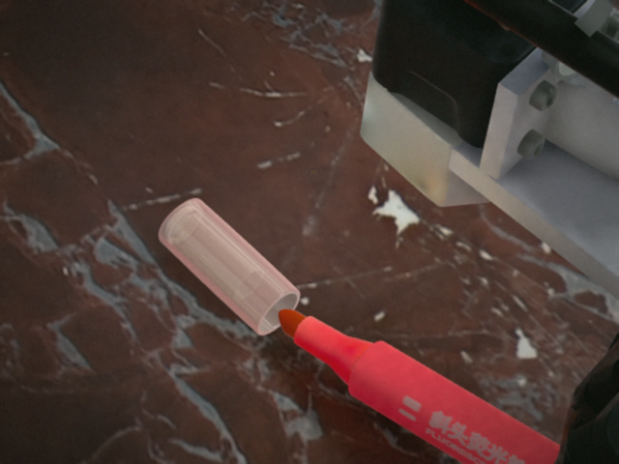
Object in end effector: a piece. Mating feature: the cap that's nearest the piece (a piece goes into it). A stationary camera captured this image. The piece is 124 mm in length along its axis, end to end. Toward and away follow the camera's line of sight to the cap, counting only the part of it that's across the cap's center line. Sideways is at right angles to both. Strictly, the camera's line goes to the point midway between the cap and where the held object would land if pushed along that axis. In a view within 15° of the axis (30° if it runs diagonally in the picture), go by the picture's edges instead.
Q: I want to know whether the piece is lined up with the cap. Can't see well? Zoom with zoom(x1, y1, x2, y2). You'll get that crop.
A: zoom(210, 280, 360, 430)
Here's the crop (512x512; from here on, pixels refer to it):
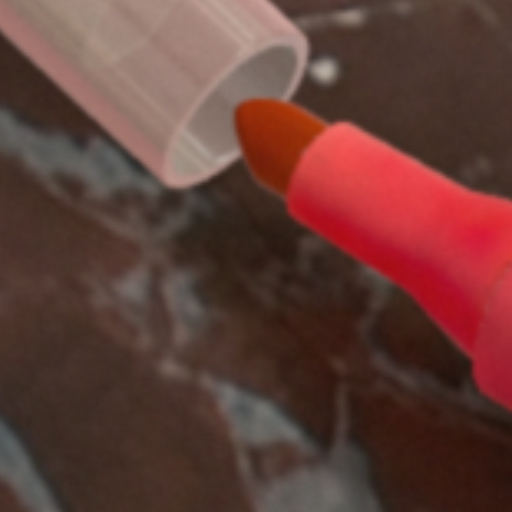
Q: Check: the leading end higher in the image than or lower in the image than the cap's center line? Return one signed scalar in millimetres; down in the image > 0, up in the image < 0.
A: 0.3
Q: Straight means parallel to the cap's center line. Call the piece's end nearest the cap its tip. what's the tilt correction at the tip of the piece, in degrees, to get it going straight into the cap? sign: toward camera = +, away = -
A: +5°
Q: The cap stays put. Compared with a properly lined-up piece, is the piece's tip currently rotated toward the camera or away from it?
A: The tip is rotated 5° away from the camera.
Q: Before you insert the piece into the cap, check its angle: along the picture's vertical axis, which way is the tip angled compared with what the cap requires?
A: Down
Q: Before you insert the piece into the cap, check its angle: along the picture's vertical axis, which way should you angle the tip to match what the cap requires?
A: Up
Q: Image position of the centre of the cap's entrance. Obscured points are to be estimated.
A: (235,110)
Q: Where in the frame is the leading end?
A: (241,122)
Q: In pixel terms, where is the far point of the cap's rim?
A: (256,130)
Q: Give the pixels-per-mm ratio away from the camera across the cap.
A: 5.2
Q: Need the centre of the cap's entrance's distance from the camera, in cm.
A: 56.1 cm
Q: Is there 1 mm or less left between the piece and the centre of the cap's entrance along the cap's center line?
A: Yes
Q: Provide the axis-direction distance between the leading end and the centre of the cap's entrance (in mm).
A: 0.9 mm
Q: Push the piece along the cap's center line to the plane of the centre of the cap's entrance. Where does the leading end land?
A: (232,114)
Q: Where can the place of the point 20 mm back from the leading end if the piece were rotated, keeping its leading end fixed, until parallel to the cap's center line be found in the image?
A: (439,305)
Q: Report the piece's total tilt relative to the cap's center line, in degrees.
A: 12°
